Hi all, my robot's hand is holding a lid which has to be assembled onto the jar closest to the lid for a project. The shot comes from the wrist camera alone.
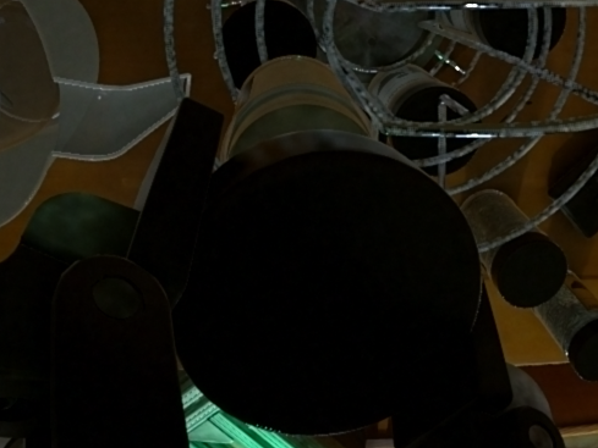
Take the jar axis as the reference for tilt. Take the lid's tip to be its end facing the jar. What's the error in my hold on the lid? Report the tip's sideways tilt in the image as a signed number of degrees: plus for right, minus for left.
-7°
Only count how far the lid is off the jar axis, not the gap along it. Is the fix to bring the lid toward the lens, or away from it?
Away from the lens, 5.6 mm.
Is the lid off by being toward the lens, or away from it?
Toward the lens, 5.6 mm.
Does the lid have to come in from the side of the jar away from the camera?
No
